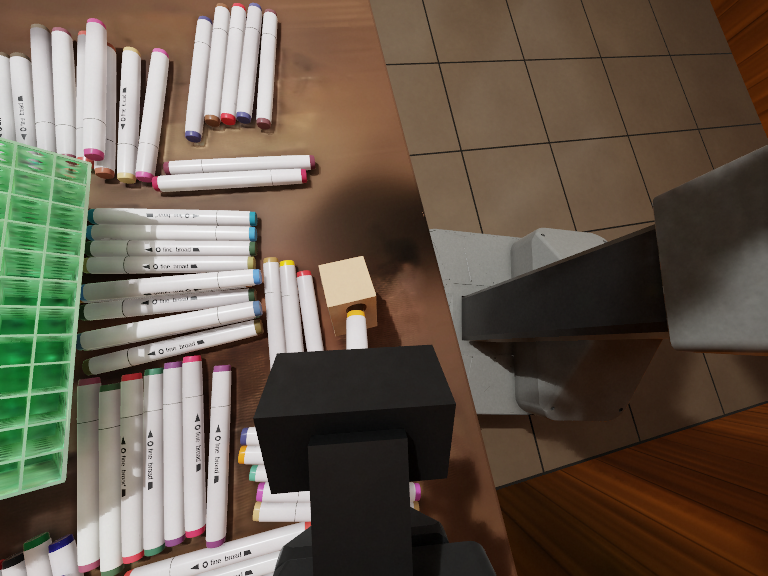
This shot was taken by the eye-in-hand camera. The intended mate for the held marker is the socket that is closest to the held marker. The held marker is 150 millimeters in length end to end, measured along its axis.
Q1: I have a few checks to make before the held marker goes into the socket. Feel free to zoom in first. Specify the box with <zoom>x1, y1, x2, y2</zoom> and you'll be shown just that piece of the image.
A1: <zoom>300, 280, 400, 380</zoom>
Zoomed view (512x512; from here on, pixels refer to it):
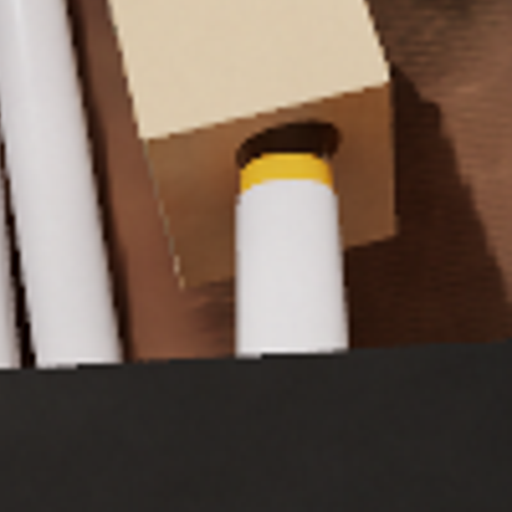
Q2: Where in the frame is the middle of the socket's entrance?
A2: (288, 149)
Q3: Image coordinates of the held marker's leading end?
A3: (286, 173)
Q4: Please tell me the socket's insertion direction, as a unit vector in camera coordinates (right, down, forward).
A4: [-0.28, -0.78, 0.57]
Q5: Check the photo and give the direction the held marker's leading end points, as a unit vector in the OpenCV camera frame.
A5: [-0.09, -0.79, 0.60]
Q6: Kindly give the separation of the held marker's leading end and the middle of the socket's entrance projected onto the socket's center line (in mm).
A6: 1.9 mm
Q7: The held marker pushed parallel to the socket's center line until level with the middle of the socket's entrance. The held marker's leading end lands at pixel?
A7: (283, 163)
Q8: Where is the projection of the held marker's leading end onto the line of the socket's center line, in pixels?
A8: (291, 159)
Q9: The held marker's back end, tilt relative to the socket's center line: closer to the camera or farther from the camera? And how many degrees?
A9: Closer, 1.9°
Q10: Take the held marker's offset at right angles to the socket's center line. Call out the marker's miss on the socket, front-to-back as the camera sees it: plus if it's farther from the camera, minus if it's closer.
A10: +3.6 mm
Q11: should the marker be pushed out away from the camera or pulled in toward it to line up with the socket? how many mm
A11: pulled in toward the camera, 3.6 mm
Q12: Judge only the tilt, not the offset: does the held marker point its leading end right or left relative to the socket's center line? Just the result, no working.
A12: Right
